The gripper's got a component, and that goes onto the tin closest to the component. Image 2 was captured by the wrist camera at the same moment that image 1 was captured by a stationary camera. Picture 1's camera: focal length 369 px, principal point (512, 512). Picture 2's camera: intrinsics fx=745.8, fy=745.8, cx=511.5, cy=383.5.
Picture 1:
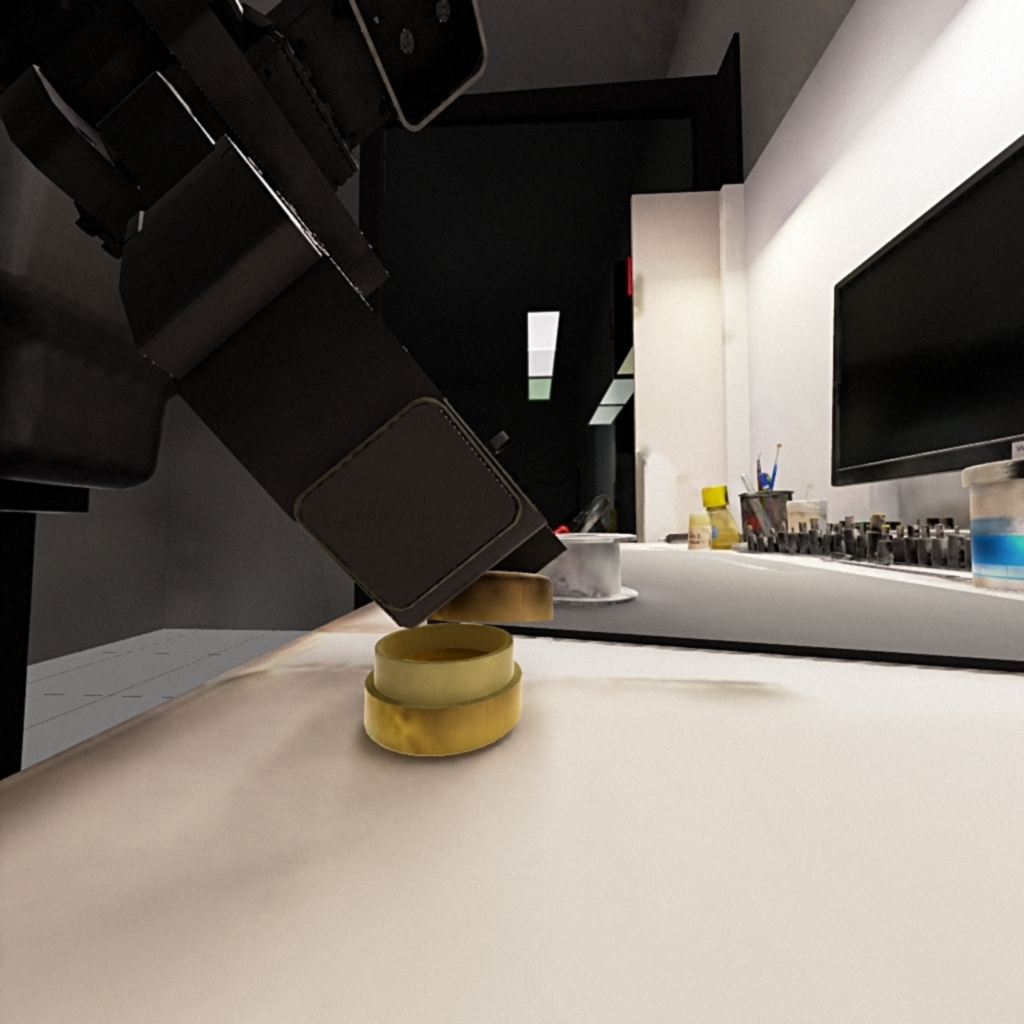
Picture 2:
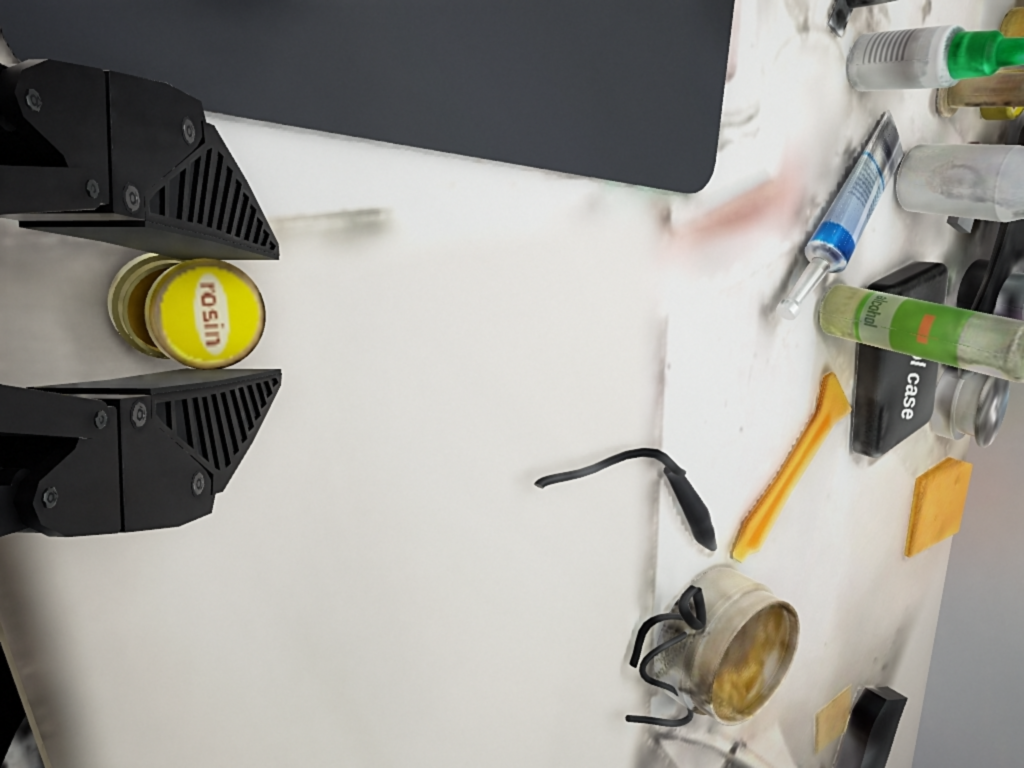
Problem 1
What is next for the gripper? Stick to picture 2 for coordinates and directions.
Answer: Tilt the component's rear end 11° down in the image, pivoting on its leading end. Shift the component 6.2 mm left and 0.8 mm up in the image. Then push it straight on.
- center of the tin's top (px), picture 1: (446, 639)
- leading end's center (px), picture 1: (476, 617)
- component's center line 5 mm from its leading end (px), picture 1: (477, 590)
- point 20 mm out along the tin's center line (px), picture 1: (447, 538)
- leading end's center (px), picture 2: (204, 314)
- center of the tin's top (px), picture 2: (176, 311)
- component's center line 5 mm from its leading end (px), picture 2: (208, 314)
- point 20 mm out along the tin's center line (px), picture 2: (194, 325)
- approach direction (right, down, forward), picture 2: [-0.58, -0.25, 0.78]
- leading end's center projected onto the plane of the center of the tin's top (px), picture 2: (199, 311)
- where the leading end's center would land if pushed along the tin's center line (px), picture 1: (476, 641)
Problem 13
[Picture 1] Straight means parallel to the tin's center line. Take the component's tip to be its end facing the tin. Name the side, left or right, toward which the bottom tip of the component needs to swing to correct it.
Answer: right
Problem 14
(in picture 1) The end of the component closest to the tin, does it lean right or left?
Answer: It leans left.
